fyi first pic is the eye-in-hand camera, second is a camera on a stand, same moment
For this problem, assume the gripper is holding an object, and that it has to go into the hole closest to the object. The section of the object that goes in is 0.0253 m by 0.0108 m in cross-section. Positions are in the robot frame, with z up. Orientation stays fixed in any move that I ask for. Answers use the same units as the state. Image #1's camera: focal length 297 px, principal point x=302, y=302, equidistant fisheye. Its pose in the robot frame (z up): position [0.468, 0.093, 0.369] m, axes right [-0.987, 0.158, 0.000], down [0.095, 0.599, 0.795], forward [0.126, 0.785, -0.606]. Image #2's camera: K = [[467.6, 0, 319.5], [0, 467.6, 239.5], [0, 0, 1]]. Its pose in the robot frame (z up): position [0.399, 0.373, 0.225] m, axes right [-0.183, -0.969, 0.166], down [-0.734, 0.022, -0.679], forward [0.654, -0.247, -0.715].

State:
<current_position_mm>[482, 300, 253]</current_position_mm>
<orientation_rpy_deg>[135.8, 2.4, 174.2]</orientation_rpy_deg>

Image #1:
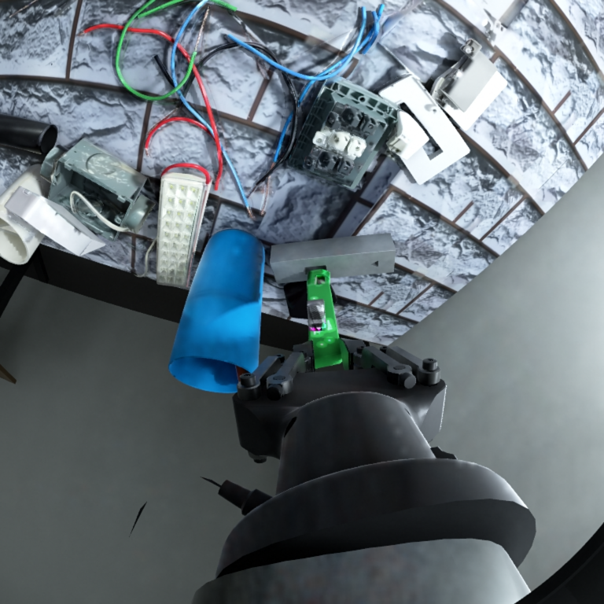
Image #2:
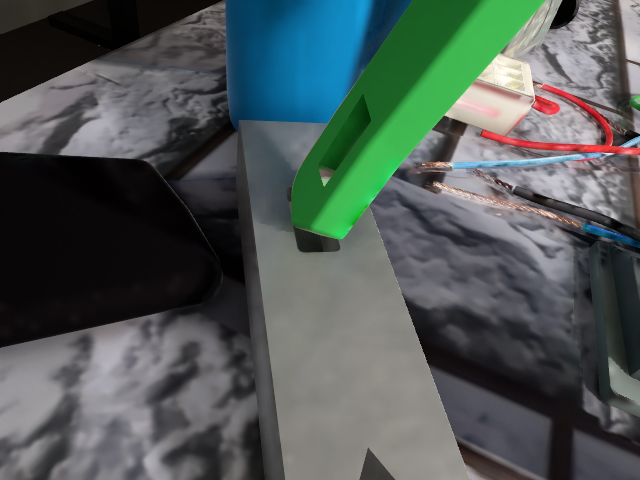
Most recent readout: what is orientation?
[135.8, 2.4, 174.2]
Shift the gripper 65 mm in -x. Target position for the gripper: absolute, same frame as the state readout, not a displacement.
[417, 300, 253]
